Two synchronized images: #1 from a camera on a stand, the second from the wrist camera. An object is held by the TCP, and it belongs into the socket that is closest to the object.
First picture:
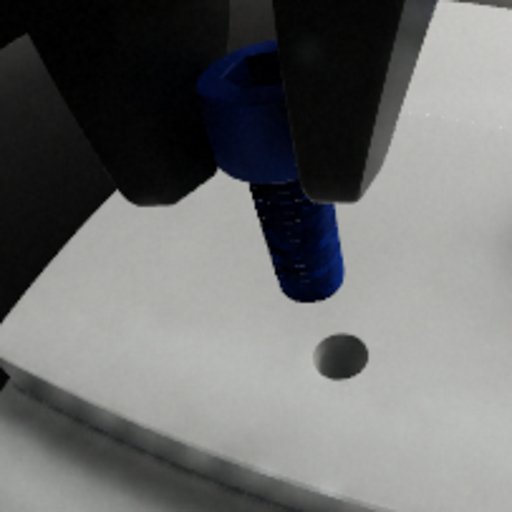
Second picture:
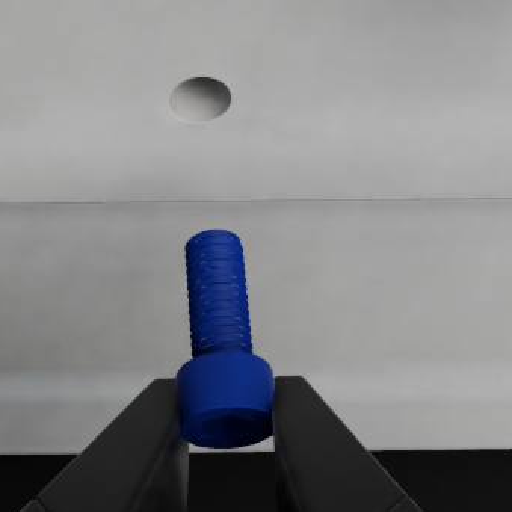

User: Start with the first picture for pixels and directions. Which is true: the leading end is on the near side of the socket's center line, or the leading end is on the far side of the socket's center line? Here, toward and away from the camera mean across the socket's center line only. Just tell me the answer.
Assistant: Near side

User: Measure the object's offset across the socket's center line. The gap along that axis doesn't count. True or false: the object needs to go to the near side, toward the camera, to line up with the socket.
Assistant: False

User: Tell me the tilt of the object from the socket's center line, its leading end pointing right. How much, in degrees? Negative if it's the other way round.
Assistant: 2

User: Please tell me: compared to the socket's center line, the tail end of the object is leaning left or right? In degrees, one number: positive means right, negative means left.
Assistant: -2

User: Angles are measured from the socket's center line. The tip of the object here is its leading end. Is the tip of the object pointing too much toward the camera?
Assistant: No

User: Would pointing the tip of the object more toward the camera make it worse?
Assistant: No

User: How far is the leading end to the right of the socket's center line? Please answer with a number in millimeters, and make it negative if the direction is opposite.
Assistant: -1.9
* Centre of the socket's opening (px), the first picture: (340, 356)
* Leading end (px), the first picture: (312, 279)
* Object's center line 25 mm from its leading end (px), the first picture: (272, 99)
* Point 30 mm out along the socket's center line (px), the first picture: (317, 210)
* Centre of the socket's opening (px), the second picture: (200, 100)
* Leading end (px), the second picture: (213, 246)
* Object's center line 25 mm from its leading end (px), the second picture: (226, 406)
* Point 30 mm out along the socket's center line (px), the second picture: (213, 257)
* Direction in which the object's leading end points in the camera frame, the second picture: [-0.02, -0.85, 0.52]
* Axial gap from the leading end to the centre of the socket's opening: 23.7 mm
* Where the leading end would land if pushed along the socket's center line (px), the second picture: (203, 126)
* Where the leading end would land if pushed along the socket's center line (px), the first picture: (333, 383)

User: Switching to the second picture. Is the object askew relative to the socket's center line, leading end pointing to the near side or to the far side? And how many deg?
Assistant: Near side, 4°

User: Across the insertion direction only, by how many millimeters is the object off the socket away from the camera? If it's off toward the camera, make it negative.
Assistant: +5.3 mm
